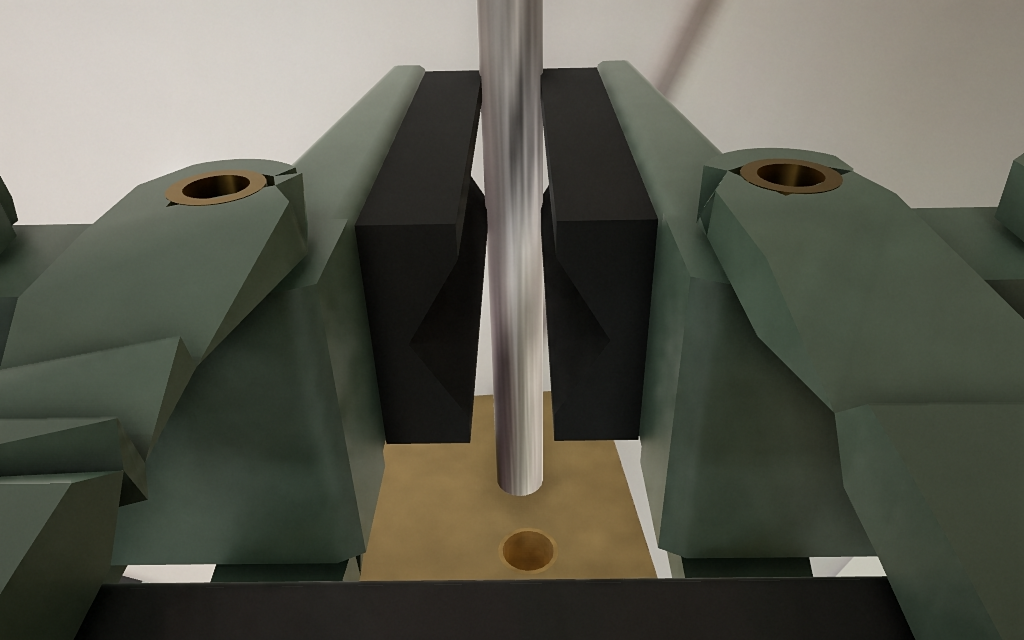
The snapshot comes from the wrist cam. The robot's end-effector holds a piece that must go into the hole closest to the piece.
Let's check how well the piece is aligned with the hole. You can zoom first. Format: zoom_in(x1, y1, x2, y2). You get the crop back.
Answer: zoom_in(350, 290, 700, 640)
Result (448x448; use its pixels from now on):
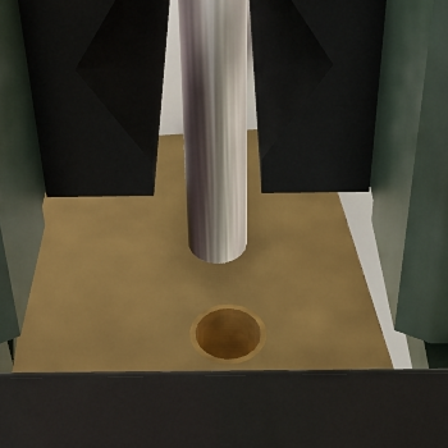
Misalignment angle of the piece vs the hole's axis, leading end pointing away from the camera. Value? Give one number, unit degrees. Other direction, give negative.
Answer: 1
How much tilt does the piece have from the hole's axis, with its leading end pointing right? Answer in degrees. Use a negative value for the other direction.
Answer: 0
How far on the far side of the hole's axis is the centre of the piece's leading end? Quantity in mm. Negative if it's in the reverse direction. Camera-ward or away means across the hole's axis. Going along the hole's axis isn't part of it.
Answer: 3.6
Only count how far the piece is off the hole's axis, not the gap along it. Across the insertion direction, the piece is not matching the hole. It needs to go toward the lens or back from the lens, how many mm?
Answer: Toward the lens, 3.6 mm.
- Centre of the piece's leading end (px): (217, 244)
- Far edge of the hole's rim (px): (227, 308)
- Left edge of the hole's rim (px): (195, 333)
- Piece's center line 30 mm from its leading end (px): (213, 63)
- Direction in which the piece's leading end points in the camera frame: [0.02, 0.86, 0.51]
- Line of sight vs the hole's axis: 42 degrees
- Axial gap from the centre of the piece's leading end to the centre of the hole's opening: 13.7 mm
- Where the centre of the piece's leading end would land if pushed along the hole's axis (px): (218, 314)
